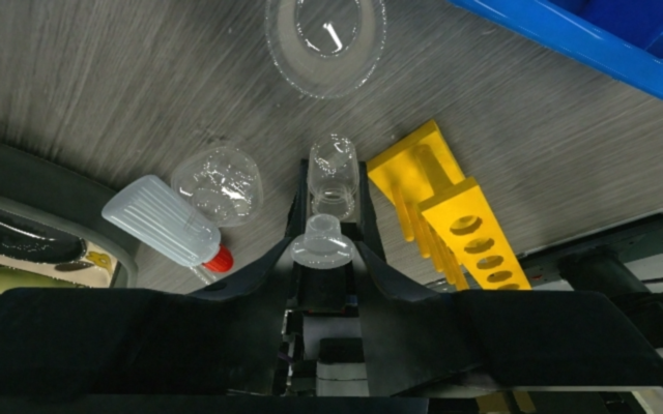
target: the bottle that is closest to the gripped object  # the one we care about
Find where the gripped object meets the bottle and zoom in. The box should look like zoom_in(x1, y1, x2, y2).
zoom_in(270, 150, 400, 280)
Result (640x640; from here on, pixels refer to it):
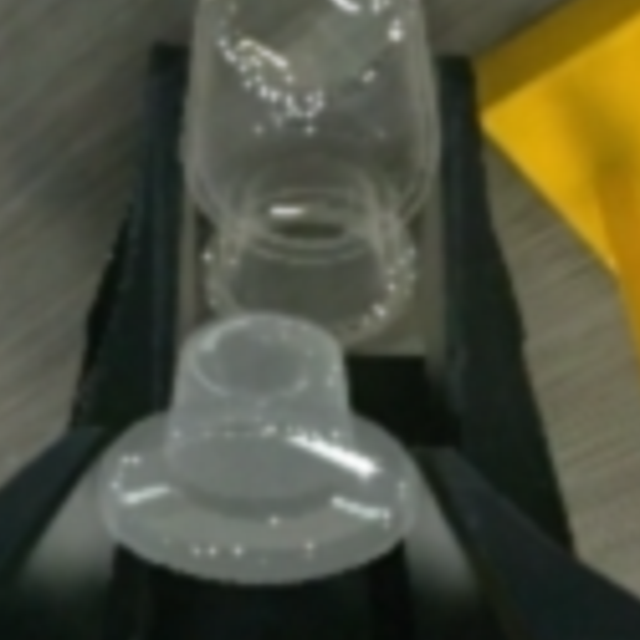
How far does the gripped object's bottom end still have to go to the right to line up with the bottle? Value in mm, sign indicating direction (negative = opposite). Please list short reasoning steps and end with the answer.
Leading end at (261, 362), bottle at (309, 282)
Gap along the axis ≈ 25.7 mm
Pushed straight in, it lands at (266, 233)
Its miss has a component of 43.8 px to the left
Scale that way ≈ 6.63 px/mm
Offset = 43.8 / 6.63 = 6.6 mm
Answer: 6.6
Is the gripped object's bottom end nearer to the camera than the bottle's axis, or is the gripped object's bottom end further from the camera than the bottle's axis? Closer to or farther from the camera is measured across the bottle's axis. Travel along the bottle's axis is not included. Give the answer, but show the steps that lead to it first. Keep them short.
Leading end at (261, 362), bottle at (309, 282)
Gap along the axis ≈ 25.7 mm
Pushed straight in, it lands at (266, 233)
Its miss has a component of 48.4 px nearer to the camera
Scale that way ≈ 4.82 px/mm
Offset = 48.4 / 4.82 = 10.0 mm
Answer: Nearer
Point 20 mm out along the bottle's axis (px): (310, 380)
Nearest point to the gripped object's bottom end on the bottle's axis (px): (310, 411)
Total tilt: 5°
